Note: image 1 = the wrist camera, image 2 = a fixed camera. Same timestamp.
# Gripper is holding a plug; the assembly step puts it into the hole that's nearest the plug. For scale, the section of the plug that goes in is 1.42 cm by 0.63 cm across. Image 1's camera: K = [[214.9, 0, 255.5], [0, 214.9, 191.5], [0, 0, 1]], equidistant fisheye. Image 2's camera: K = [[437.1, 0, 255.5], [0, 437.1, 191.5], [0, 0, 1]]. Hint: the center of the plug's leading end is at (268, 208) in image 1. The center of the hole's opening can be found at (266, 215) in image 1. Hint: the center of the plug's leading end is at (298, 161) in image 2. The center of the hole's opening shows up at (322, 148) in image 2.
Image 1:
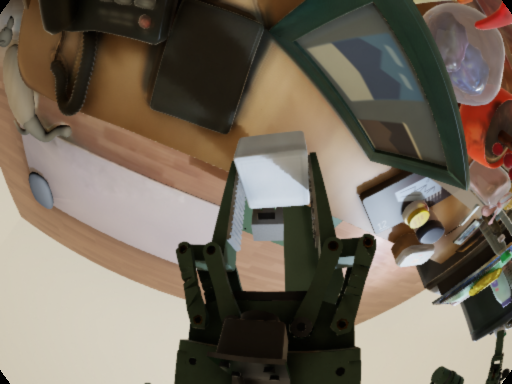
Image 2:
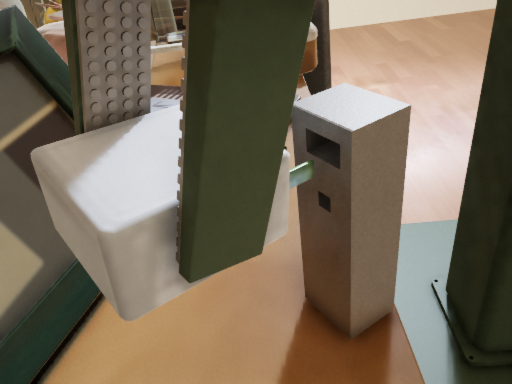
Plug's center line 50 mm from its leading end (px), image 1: (258, 166)
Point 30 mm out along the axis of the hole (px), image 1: (264, 192)
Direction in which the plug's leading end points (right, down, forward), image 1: [0.20, 0.71, 0.67]
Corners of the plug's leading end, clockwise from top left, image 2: (284, 145), (314, 160), (313, 177), (283, 161)
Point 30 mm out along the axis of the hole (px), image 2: (246, 182)
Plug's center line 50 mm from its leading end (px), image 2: (166, 221)
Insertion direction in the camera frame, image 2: [0.83, -0.39, 0.40]
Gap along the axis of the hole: 8.0 mm
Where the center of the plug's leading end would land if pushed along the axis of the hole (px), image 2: (317, 152)
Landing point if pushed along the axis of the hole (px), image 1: (268, 213)

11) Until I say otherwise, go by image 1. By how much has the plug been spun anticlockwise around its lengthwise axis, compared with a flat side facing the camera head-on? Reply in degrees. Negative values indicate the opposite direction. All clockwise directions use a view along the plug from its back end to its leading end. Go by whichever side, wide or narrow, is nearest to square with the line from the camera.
-13

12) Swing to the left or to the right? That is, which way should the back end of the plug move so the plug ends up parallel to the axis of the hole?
Right

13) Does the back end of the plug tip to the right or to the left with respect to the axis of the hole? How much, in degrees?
Left, 7°

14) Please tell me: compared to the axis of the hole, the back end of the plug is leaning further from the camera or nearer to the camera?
Nearer

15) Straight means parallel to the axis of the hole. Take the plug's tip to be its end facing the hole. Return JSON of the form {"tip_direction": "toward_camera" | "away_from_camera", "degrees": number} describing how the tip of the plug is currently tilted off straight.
{"tip_direction": "away_from_camera", "degrees": 4}

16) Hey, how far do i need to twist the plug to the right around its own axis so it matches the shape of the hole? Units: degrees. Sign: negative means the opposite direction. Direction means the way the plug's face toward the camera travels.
3

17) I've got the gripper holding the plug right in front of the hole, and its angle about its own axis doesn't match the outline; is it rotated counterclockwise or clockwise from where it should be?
It's rotated 3° clockwise from where it should be.

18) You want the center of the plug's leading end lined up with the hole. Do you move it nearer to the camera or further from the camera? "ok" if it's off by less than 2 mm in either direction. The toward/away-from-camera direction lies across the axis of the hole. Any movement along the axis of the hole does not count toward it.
Nearer
